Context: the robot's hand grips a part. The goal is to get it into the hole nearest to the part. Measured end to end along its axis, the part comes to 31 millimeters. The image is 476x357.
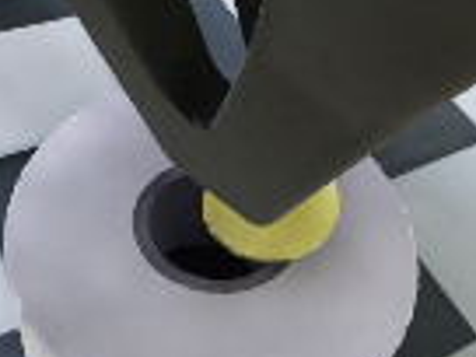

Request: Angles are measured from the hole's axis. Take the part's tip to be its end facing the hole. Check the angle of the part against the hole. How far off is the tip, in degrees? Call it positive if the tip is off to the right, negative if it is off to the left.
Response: +4.5°
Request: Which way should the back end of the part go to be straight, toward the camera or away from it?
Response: Away from the camera, by 5.0°.
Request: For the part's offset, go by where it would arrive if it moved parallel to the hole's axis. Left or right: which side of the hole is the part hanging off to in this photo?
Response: right
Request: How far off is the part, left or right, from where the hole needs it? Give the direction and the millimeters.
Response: 6 mm right
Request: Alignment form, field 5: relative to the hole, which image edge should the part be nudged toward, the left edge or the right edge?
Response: Left edge
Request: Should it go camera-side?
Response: Yes.
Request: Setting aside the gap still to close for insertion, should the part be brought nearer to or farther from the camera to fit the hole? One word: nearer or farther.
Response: nearer
